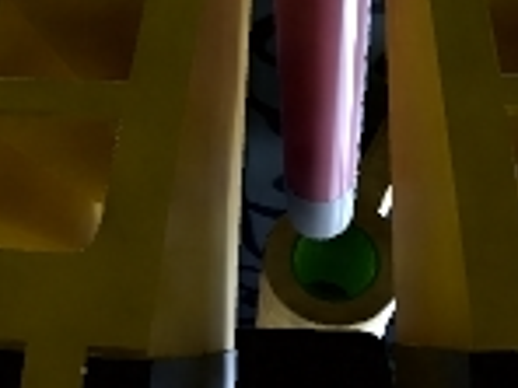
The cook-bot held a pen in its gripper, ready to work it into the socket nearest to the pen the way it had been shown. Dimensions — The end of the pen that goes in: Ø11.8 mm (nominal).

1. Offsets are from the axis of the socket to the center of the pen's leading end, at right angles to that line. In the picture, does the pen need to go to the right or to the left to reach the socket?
It needs to go to the right.

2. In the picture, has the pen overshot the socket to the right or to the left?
It has overshot to the left.

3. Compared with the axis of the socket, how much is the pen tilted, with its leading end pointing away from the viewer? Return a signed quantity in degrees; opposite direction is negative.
+1
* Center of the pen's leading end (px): (319, 211)
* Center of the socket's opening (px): (335, 260)
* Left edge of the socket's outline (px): (295, 251)
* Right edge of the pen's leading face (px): (351, 217)
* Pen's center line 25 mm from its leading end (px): (320, 143)
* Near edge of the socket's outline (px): (327, 297)
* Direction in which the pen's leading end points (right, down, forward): [-0.01, 0.62, 0.78]
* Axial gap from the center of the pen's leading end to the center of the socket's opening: 22.1 mm
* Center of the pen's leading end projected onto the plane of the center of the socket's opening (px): (310, 259)
